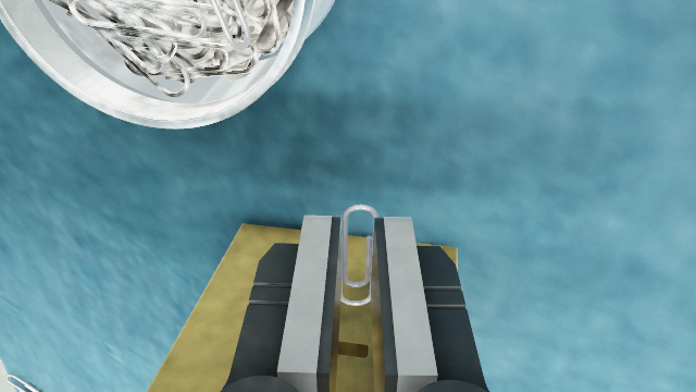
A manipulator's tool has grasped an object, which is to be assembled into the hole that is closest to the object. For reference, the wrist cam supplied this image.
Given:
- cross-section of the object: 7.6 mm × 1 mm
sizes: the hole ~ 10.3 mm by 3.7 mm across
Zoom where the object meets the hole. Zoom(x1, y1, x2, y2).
zoom(260, 122, 530, 392)
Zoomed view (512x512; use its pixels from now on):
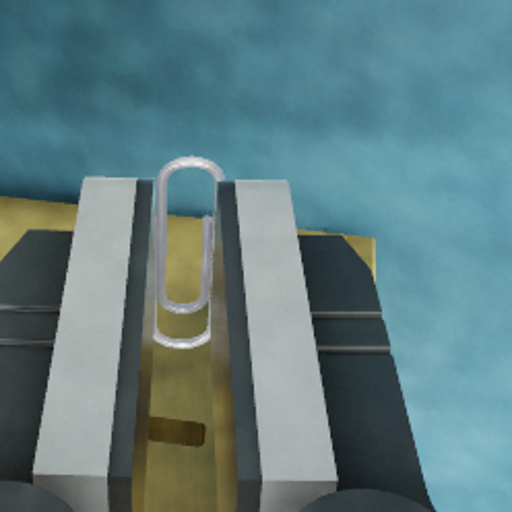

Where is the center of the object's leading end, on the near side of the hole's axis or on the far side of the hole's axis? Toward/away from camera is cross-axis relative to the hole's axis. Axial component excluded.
Far side

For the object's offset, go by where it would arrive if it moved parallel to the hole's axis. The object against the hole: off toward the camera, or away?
away

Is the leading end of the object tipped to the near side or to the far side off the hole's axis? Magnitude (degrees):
Far side, 9.8°

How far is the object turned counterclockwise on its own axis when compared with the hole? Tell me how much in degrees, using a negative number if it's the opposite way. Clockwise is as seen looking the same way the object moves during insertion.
9.1

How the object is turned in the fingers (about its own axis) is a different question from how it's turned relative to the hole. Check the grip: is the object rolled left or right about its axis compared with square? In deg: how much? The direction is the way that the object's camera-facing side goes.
Right, 0.8°

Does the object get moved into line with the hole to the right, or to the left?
left

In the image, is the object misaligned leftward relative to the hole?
No

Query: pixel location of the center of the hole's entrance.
(162, 429)

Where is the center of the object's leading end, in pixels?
(181, 346)

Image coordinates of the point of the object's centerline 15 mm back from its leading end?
(183, 257)

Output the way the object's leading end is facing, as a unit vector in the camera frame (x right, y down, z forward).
[-0.01, 0.74, 0.67]

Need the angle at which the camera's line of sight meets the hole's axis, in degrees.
42.1°

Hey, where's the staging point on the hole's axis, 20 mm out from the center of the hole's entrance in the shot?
(164, 298)

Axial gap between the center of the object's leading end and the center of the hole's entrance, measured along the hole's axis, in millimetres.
11.7 mm

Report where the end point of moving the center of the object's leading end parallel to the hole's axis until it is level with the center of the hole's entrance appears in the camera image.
(179, 419)
